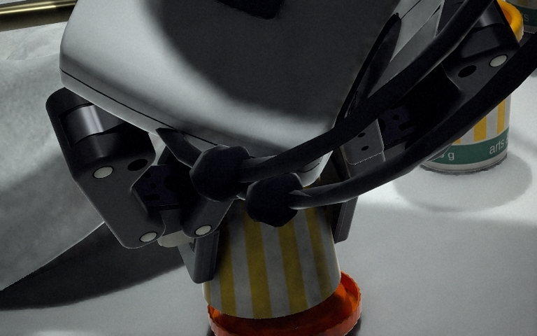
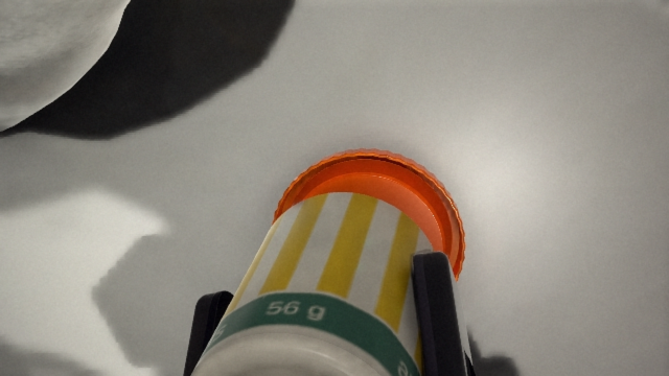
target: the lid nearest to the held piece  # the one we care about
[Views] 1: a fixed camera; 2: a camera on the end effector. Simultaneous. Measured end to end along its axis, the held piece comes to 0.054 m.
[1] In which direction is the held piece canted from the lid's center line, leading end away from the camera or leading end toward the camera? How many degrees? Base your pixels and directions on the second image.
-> away, 1°
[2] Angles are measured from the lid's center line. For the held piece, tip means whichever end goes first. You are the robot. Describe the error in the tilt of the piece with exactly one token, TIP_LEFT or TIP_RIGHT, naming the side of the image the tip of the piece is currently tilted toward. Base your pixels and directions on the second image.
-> TIP_RIGHT
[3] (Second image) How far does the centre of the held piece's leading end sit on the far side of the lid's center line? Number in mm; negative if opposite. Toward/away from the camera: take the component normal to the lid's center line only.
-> 5
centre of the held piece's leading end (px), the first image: (271, 282)
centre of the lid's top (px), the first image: (283, 296)
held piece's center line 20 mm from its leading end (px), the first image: (264, 229)
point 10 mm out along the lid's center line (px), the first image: (281, 271)
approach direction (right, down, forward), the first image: [0.09, 0.89, 0.45]
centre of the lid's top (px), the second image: (365, 248)
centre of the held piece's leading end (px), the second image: (346, 279)
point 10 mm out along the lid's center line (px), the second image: (361, 266)
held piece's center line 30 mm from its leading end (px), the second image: (323, 351)
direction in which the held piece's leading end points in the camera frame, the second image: [0.18, -0.30, 0.94]
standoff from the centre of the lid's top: 9 mm
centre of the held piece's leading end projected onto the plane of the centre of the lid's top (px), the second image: (351, 263)
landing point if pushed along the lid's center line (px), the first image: (273, 304)
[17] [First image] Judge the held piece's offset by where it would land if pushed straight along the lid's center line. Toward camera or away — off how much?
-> 5 mm toward the camera.
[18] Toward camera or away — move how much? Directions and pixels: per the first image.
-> 5 mm away from the camera.
